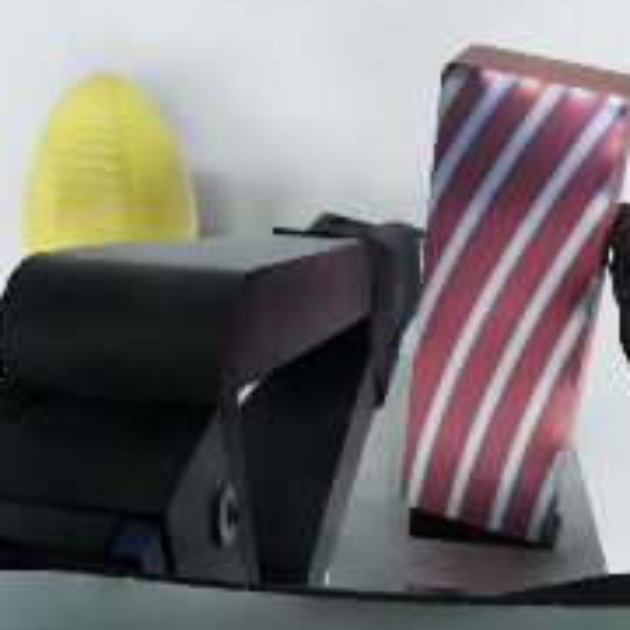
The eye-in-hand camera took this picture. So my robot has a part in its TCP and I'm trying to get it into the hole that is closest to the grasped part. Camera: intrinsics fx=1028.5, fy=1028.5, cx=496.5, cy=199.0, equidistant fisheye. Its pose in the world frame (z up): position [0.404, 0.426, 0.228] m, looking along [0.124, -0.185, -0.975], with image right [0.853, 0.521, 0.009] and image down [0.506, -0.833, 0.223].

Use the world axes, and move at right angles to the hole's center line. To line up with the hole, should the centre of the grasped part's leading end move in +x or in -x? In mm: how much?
+x, 1.4 mm
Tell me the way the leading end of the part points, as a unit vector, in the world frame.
[0.41, -0.89, -0.21]
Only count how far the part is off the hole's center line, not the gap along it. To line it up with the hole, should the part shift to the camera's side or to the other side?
the camera's side
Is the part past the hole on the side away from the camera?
Yes
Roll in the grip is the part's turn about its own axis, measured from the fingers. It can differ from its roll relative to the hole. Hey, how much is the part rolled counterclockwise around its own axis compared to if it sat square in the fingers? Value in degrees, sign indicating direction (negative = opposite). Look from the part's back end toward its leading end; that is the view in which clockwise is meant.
-14
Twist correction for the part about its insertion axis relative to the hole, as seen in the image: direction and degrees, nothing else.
counterclockwise 17°
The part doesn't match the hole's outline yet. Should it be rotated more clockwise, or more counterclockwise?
It should be rotated more counterclockwise.
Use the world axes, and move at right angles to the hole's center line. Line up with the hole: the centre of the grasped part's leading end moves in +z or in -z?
+z
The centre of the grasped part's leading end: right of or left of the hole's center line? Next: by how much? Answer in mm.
Left, 1.7 mm
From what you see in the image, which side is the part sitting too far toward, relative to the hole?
The left
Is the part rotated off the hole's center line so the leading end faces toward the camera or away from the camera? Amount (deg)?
Away, 12°
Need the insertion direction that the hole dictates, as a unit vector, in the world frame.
[0.41, -0.91, 0.00]
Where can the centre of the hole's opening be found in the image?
x=487, y=525
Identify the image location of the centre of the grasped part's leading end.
x=480, y=504
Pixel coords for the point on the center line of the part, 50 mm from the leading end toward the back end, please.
x=519, y=241
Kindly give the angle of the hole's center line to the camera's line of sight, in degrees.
59°
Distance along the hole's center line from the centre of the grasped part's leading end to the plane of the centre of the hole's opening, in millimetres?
2.3 mm
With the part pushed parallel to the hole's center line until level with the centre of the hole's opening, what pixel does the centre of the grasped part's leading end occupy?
x=479, y=516
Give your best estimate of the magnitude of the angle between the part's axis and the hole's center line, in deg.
12°
